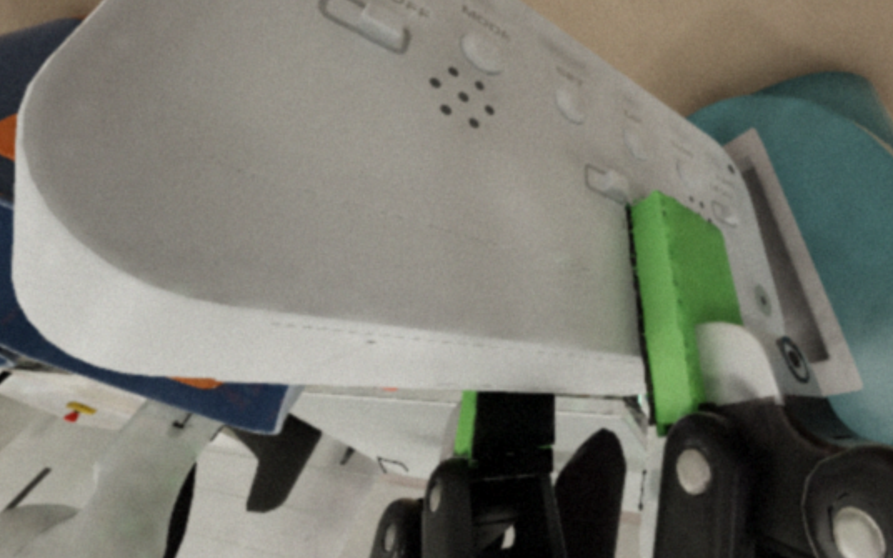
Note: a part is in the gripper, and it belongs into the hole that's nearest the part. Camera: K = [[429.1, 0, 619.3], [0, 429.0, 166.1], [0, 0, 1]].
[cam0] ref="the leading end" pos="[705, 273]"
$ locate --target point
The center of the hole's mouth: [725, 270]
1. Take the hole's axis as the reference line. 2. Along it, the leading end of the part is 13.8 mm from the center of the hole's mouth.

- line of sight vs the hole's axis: 34.9°

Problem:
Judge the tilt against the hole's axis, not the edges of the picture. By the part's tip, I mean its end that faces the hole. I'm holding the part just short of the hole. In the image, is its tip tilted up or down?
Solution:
Down

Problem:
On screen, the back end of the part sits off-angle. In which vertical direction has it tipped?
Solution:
Up
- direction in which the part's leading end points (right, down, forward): [0.69, 0.36, 0.63]

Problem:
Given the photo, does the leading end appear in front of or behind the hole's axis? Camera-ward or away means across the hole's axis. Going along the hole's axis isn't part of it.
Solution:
in front
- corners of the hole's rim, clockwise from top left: [654, 210], [749, 153], [832, 361], [700, 388]

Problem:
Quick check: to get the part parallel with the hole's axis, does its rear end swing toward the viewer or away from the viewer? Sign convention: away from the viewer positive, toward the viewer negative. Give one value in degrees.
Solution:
+3.5

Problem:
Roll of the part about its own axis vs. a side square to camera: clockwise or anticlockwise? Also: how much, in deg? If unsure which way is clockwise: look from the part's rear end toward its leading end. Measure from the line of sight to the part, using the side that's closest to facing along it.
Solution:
33.2° anticlockwise
